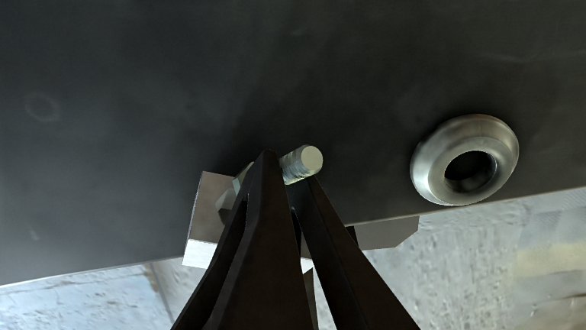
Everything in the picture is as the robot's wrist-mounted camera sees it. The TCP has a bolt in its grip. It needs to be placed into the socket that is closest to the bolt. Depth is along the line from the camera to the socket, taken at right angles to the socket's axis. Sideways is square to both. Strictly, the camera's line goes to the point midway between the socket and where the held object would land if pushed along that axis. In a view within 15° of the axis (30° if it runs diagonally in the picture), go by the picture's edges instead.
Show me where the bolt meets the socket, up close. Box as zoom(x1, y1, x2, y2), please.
zoom(140, 50, 370, 280)
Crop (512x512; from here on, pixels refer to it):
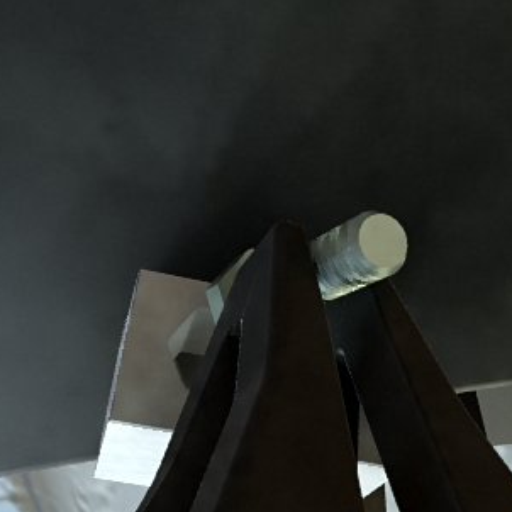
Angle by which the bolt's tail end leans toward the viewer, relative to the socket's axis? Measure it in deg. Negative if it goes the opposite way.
5
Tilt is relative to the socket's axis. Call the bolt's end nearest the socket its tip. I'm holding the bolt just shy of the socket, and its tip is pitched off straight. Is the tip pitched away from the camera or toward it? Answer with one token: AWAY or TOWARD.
AWAY
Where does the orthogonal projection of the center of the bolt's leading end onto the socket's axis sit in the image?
(231, 321)
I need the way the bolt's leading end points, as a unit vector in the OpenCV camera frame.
[-0.45, 0.22, 0.86]
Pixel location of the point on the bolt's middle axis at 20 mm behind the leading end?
(303, 279)
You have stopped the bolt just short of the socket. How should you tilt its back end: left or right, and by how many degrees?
Left, 14°
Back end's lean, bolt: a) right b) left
a
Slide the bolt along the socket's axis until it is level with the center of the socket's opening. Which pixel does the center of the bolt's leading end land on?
(234, 335)
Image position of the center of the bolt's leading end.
(250, 305)
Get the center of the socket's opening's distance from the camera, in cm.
17.0 cm
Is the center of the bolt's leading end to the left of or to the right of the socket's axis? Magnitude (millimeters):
1.4 mm right
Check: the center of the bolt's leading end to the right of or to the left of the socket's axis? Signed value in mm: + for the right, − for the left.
1.4
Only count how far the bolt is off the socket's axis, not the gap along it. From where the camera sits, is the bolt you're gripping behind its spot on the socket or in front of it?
Behind
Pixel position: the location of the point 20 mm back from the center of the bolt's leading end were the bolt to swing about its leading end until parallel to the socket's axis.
(277, 252)
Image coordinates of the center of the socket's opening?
(217, 351)
